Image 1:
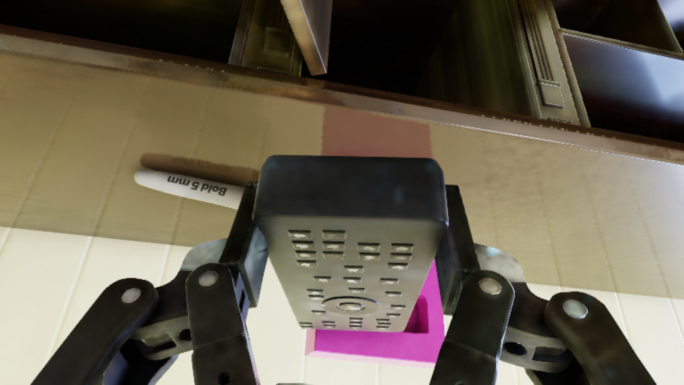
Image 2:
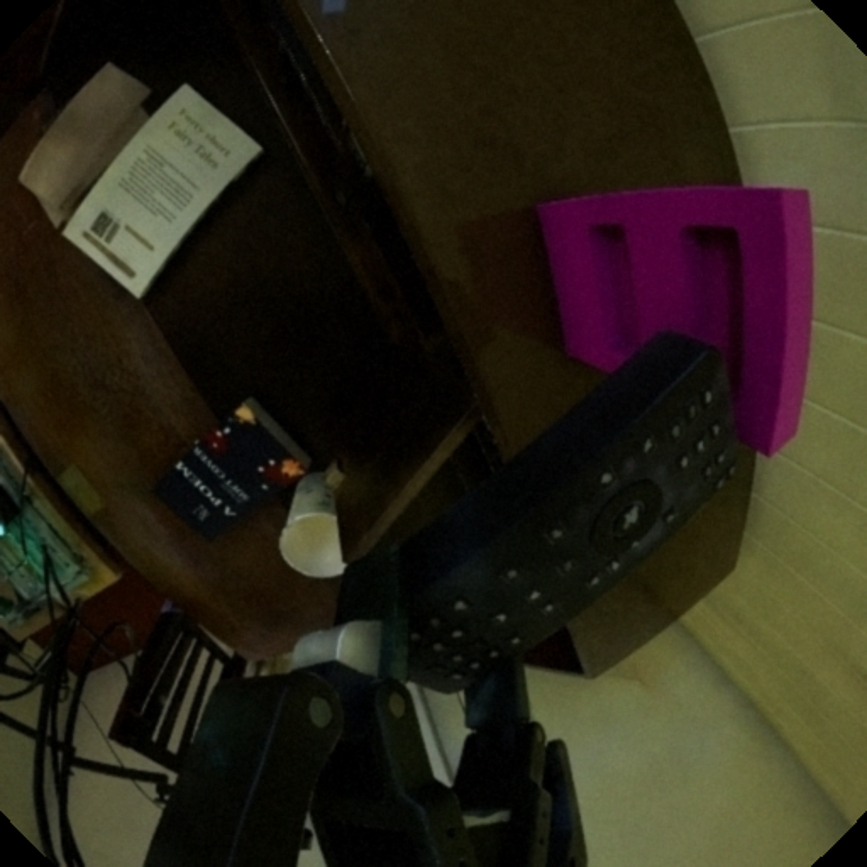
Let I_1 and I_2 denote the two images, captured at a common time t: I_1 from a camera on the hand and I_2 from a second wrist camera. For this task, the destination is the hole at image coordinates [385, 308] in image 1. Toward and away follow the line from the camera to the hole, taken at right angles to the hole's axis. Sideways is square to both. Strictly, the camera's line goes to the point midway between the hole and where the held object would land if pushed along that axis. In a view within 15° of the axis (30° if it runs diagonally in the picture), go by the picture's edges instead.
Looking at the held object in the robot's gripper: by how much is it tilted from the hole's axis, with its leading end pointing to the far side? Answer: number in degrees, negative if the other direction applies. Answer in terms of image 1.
+16

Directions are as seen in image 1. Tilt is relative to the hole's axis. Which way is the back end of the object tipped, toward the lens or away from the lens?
Toward the lens

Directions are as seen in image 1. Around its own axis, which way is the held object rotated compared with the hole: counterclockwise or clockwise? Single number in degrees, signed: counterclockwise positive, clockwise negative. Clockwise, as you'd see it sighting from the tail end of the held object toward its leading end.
0

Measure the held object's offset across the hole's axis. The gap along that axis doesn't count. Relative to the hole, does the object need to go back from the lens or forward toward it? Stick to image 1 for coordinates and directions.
Back from the lens, 24.6 mm.

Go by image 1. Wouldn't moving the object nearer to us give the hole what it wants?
No

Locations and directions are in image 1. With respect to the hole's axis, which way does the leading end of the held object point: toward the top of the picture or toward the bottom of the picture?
Down
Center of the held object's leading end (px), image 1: (352, 311)
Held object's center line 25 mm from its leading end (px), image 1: (351, 297)
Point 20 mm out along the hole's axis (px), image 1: (399, 300)
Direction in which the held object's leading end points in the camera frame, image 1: [0.02, 0.52, 0.85]
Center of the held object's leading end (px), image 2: (710, 398)
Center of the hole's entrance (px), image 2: (713, 314)
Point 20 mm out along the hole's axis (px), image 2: (677, 329)
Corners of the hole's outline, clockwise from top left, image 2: (677, 223), (739, 227), (738, 406), (687, 382)
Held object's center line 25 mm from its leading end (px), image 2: (662, 447)
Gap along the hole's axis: 10.2 mm
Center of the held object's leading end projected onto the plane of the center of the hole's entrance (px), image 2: (727, 389)
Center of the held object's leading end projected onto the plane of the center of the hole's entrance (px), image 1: (346, 315)
